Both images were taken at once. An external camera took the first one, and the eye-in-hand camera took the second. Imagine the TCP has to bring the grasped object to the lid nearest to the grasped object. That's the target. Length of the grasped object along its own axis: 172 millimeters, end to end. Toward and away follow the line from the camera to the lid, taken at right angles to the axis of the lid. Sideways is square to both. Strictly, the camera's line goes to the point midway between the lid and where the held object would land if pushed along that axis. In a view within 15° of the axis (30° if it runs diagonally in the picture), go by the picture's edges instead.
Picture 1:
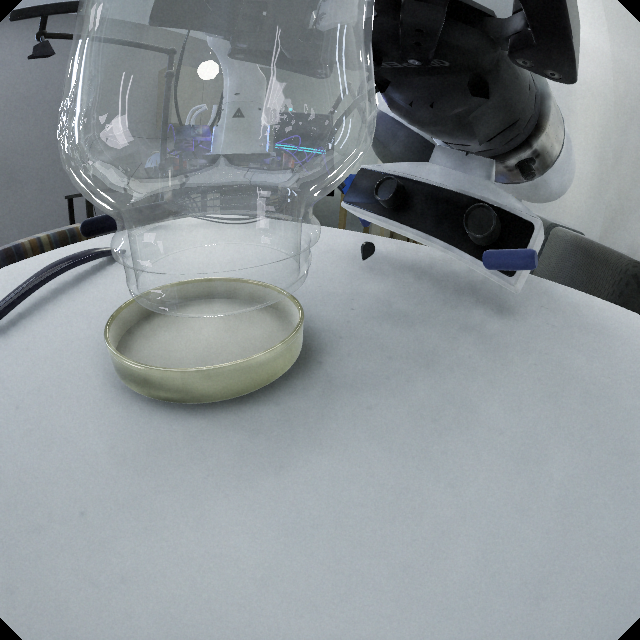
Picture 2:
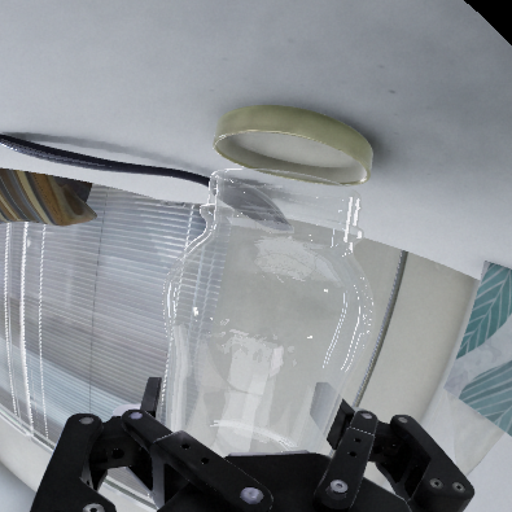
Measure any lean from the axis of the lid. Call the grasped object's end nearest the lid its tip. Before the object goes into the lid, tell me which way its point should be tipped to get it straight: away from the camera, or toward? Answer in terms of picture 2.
Away
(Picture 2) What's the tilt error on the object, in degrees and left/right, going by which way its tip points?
4° left
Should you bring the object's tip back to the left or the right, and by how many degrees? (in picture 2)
The right, 4°
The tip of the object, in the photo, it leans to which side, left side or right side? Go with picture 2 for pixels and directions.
left
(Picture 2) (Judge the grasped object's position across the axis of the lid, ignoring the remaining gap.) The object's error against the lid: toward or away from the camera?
Toward
